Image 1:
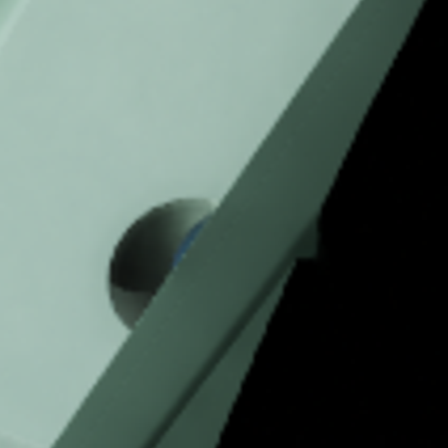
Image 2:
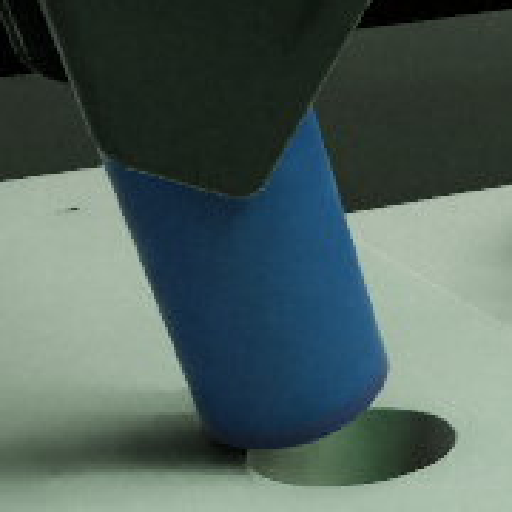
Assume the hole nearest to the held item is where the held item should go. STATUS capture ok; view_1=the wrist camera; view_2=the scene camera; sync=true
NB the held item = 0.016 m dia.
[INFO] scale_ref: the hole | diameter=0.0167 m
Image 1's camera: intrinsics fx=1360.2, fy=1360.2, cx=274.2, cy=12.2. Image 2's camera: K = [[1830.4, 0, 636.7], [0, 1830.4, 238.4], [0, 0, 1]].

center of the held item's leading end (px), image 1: (243, 280)
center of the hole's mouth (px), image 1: (185, 272)
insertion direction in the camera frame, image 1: [-0.33, -0.22, 0.92]
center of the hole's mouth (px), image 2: (352, 443)
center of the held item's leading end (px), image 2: (295, 389)
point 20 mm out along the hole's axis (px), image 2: (330, 207)
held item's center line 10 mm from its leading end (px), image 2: (262, 293)
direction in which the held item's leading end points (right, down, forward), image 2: [0.16, 0.81, 0.56]
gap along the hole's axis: 4.0 mm
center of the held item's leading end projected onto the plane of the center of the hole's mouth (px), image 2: (300, 435)
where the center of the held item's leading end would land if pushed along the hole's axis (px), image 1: (231, 265)
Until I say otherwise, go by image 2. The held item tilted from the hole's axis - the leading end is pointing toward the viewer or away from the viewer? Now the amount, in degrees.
17 degrees away
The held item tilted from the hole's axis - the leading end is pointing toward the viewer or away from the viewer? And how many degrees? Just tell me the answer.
17 degrees away
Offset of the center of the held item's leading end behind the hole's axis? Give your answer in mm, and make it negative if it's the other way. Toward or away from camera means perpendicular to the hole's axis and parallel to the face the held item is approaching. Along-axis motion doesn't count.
3.3
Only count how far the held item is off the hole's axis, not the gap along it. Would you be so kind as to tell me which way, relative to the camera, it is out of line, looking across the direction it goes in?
Away from the camera
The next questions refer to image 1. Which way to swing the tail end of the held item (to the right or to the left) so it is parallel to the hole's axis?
right
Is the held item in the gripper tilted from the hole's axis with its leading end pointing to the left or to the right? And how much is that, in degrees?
3 degrees right
